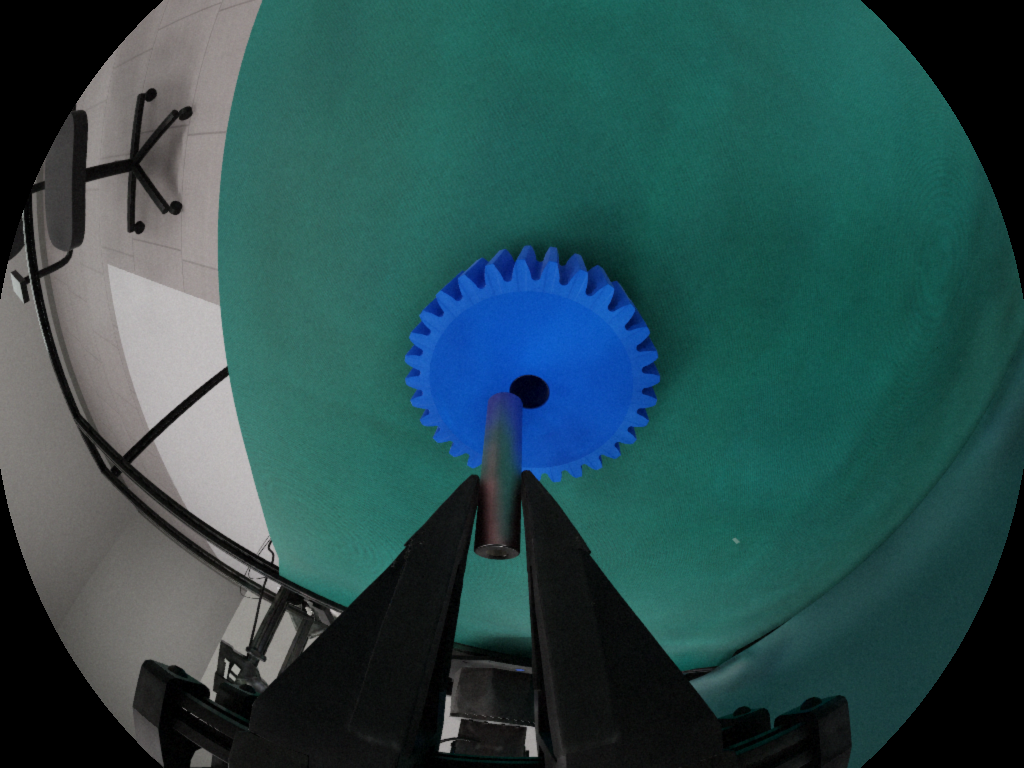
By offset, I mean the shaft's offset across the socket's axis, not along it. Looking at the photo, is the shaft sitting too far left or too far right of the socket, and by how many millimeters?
Too far left, 8 mm
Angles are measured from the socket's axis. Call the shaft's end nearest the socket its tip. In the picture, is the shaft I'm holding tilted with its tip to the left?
Yes
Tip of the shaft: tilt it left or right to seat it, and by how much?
Right by 7°
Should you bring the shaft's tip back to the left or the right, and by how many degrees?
The right, 7°
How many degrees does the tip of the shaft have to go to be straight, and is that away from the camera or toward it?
13°, away from the camera
